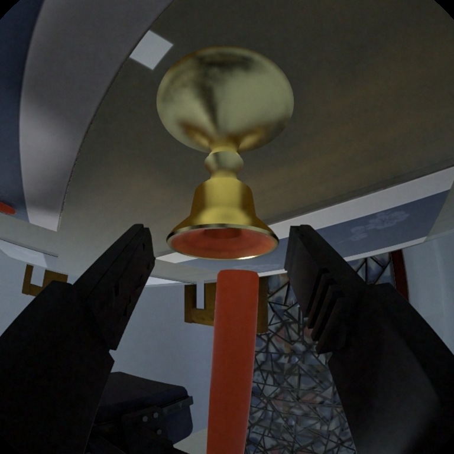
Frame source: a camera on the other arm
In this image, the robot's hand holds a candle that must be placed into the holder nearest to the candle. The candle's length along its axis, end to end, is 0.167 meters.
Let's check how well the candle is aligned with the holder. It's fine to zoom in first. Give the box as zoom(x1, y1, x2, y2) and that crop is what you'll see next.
zoom(120, 160, 360, 400)
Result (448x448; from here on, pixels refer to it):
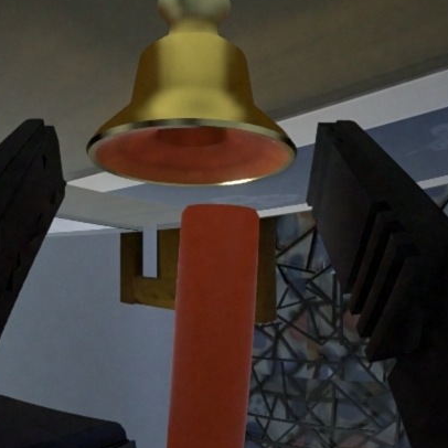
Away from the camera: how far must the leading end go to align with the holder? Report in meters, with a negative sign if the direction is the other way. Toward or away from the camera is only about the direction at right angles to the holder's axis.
0.005
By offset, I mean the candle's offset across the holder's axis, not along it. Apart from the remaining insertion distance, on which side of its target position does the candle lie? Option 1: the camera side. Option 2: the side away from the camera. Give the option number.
1
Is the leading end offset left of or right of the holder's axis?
right
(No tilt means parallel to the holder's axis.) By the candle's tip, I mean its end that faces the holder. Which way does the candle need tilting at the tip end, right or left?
Left
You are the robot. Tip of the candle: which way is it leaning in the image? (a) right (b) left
a
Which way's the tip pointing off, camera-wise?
Toward the camera.
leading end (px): (220, 209)
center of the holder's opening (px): (191, 163)
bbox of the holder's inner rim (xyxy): [99, 130, 283, 184]
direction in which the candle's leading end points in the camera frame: [0.06, -0.94, 0.34]
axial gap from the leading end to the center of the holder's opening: 0.009 m
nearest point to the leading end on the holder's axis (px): (190, 214)
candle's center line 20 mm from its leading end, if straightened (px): (221, 343)
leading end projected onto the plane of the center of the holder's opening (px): (220, 154)
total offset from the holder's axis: 0.007 m
